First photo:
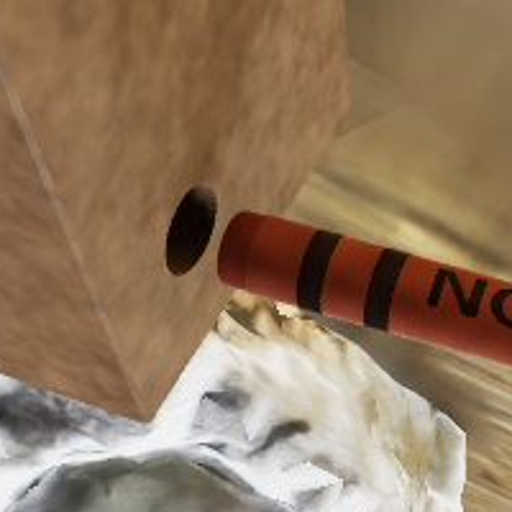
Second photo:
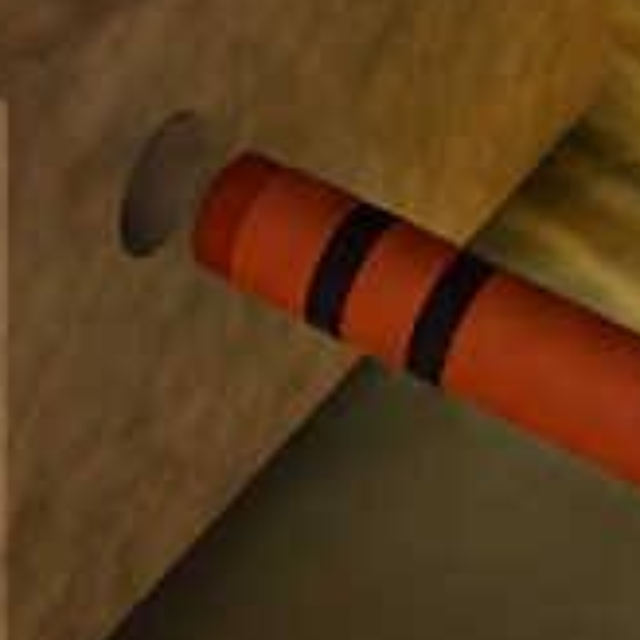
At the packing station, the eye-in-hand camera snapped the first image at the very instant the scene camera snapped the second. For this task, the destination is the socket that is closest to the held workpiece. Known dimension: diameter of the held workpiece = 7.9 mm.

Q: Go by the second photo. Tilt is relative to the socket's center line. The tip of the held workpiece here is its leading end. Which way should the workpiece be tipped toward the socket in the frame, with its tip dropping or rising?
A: dropping
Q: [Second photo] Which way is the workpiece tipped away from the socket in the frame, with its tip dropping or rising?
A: rising
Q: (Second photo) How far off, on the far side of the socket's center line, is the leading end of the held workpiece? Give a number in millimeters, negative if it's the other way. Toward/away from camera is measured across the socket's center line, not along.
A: 0
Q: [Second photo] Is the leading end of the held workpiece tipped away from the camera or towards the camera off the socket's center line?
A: towards
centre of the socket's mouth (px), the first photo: [191, 229]
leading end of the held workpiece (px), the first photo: [231, 246]
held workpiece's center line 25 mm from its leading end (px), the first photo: [483, 316]
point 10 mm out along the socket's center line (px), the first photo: [289, 262]
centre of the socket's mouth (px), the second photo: [164, 184]
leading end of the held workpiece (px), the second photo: [223, 207]
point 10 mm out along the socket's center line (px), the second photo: [313, 243]
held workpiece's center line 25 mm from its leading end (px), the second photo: [603, 393]
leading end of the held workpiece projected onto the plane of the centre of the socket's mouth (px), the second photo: [162, 182]
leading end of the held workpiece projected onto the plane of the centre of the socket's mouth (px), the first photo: [191, 232]
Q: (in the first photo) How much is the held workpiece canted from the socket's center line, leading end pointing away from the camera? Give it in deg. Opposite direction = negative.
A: -3
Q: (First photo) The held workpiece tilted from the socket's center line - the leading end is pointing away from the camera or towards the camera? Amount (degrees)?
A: towards, 3°
